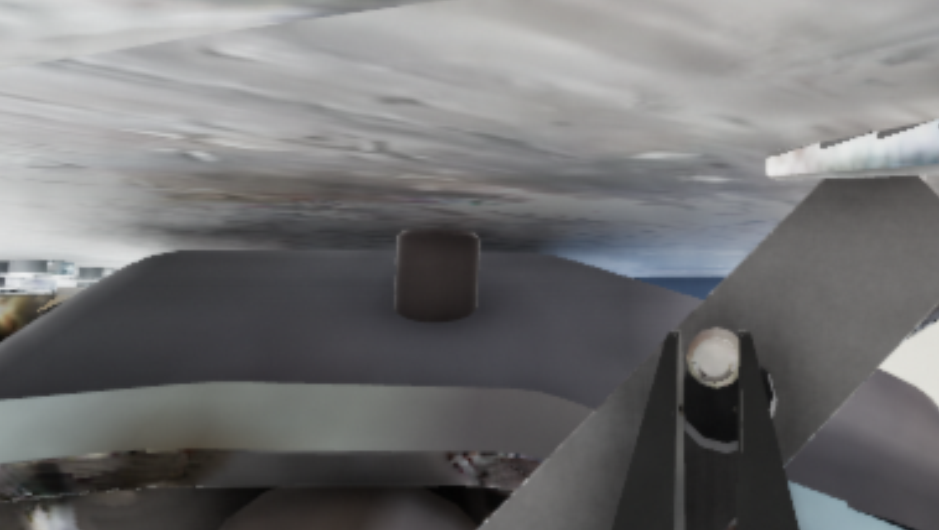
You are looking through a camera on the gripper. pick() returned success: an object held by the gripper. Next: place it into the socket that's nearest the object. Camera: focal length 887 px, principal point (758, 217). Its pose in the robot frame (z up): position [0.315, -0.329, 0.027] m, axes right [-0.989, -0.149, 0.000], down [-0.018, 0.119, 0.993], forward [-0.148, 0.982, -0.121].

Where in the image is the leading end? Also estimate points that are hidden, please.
(716, 356)

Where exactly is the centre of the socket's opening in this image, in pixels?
(726, 401)

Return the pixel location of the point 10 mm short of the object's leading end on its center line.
(715, 359)

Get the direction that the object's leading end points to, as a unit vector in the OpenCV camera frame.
[-0.03, 0.13, 0.99]

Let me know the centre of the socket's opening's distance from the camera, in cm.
11.8 cm

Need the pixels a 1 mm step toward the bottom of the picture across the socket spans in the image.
7.8

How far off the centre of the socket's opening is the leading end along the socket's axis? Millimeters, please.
Unclear from nearly end-on: about 0 to 11 mm. A side view would help.

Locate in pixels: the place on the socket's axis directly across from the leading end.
(726, 402)

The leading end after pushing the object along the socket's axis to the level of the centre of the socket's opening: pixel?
(717, 356)

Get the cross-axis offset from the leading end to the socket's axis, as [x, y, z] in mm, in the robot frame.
[-1.2, -0.1, 5.8]

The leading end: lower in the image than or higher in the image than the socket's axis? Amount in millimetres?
5.8 mm higher

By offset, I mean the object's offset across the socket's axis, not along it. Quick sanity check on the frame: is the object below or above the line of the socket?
Above

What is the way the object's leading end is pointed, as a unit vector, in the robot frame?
[-0.12, 0.99, 0.01]

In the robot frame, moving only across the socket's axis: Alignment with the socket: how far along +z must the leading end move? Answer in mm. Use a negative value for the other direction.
5.8

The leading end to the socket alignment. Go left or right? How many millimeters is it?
1.2 mm right

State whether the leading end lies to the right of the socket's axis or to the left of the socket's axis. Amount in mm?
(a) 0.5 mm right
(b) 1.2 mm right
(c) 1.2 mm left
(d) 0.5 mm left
c

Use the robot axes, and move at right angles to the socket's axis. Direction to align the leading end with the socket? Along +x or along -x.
-x

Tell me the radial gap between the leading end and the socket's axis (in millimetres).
5.9
